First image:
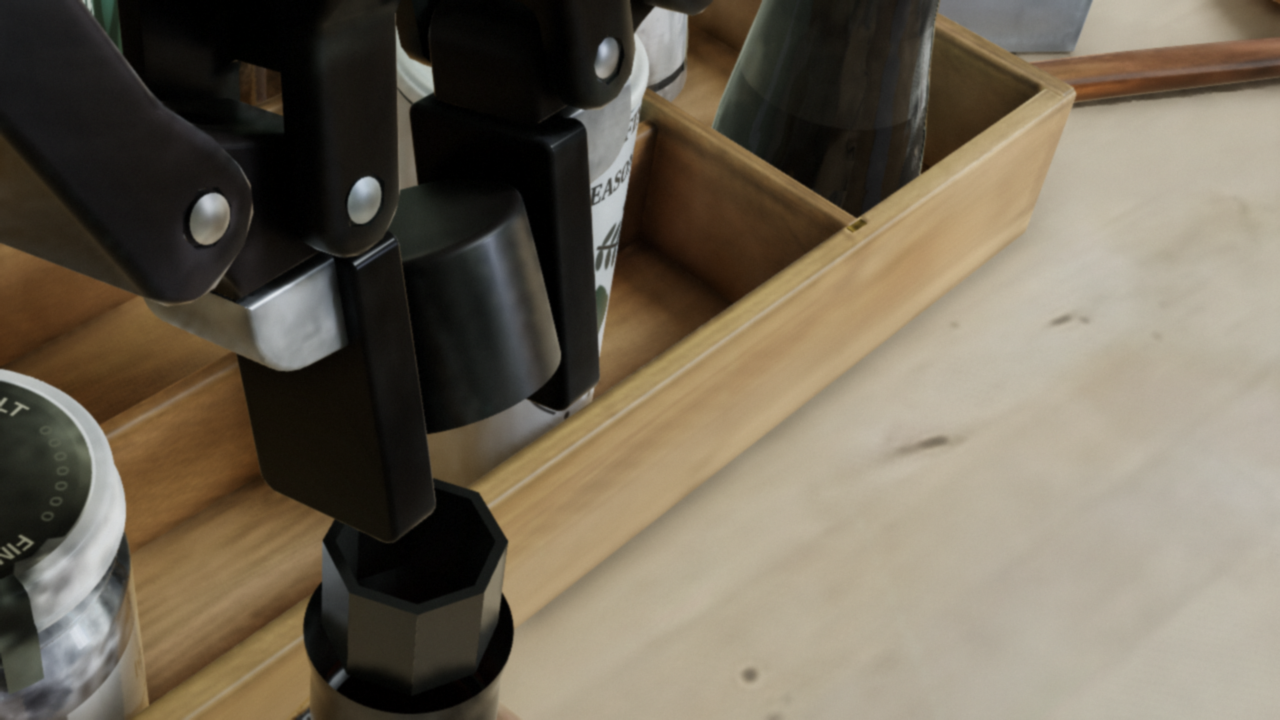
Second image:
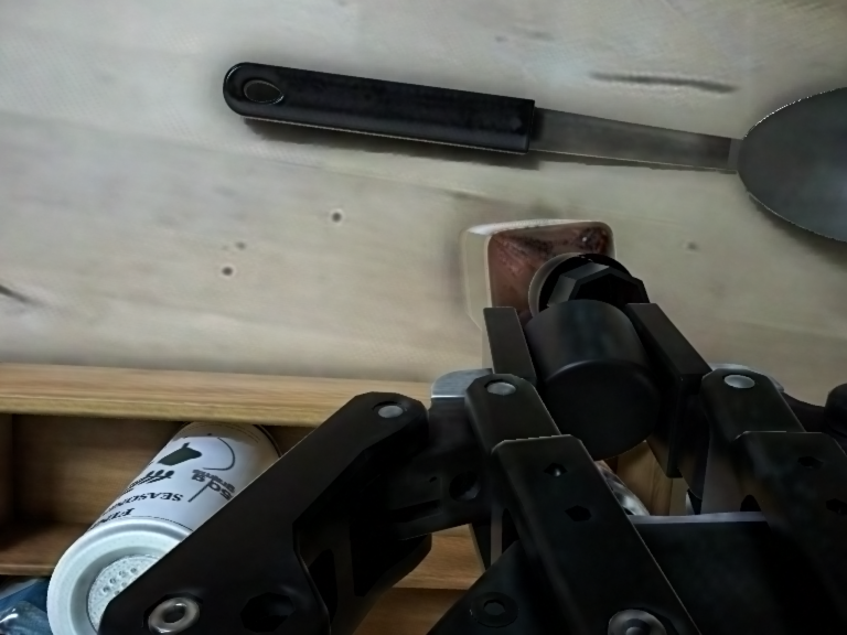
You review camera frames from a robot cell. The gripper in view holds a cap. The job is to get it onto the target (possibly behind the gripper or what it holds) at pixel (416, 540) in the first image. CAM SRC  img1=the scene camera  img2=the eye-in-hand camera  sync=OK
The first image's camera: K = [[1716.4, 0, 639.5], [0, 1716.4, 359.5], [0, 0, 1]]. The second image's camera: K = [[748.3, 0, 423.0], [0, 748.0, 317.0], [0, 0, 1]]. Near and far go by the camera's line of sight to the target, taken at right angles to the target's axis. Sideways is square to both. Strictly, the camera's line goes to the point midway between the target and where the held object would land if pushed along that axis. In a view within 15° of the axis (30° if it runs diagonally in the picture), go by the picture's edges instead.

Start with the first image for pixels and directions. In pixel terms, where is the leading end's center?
x=454, y=380

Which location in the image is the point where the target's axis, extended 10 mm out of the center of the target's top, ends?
x=420, y=484

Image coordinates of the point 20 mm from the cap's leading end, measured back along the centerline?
x=405, y=224

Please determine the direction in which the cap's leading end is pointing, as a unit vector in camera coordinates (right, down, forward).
[0.23, 0.88, 0.42]

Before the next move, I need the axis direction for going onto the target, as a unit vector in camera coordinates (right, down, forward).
[-0.14, 0.72, 0.68]

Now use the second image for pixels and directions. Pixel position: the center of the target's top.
x=607, y=313

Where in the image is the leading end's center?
x=574, y=349

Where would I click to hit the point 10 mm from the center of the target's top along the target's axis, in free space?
x=621, y=319

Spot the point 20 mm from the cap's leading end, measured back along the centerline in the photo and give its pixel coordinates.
x=594, y=414

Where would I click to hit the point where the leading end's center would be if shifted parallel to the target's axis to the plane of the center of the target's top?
x=558, y=338

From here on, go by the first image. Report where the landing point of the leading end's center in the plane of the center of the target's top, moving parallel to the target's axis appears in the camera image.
x=446, y=464

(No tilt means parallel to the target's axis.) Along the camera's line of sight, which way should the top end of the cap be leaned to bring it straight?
Toward the camera

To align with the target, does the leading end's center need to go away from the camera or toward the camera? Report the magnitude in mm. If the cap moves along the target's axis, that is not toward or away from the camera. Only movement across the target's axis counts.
toward, 12.4 mm

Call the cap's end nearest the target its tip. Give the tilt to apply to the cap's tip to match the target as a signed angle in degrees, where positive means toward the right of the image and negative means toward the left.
-20°

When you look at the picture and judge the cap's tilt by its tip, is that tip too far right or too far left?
The tip is too far right.

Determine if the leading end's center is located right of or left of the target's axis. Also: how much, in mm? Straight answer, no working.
right, 2.9 mm

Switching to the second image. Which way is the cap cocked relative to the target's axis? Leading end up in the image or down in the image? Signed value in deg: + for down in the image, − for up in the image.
-25

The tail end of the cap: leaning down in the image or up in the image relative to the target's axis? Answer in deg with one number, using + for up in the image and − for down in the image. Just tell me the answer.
-25

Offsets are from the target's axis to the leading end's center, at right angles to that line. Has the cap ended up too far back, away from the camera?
No
